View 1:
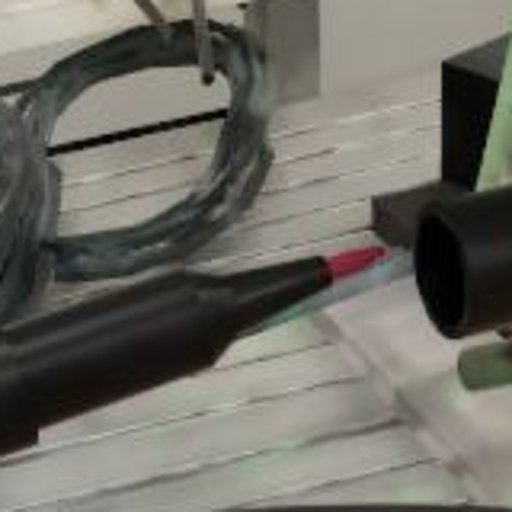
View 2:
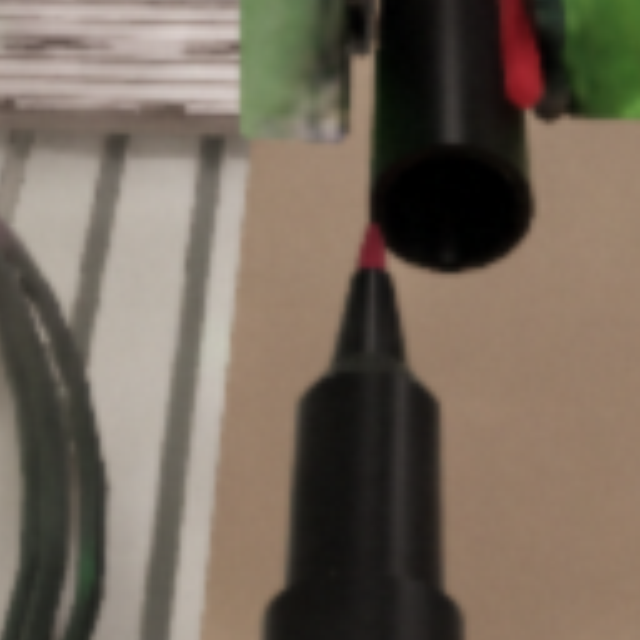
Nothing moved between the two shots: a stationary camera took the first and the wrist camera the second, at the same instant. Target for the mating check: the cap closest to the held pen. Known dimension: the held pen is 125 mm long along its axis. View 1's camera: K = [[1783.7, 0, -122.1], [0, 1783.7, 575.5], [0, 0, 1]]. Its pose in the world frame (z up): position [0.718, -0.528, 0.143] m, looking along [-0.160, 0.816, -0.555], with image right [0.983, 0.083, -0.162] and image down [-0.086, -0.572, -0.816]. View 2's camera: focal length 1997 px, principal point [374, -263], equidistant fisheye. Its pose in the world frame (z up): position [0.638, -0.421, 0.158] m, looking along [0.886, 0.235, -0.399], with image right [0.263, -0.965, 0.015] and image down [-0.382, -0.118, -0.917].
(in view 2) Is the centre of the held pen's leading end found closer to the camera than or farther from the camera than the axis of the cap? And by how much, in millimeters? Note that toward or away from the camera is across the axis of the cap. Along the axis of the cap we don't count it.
closer, 0.5 mm

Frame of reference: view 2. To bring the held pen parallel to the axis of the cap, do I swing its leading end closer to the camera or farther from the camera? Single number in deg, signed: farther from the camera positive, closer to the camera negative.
7

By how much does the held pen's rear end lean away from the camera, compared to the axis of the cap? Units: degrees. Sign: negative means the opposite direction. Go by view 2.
7

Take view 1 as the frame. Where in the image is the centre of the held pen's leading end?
[386, 249]

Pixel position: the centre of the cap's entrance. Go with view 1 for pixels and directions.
[440, 271]

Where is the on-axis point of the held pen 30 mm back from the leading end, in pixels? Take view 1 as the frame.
[28, 376]

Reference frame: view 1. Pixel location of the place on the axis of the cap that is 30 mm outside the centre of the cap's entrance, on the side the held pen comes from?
[63, 360]

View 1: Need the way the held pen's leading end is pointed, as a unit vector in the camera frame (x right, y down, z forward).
[0.94, -0.33, -0.03]

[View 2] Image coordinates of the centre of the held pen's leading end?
[373, 225]

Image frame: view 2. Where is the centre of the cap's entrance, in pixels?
[451, 210]

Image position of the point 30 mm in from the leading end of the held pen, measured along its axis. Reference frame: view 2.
[364, 611]

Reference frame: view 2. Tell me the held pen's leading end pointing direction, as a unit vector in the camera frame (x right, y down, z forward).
[0.01, -0.52, 0.86]

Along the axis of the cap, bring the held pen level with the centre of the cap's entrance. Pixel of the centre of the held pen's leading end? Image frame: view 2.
[373, 204]

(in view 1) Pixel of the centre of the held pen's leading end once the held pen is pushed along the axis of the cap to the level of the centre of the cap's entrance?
[413, 242]
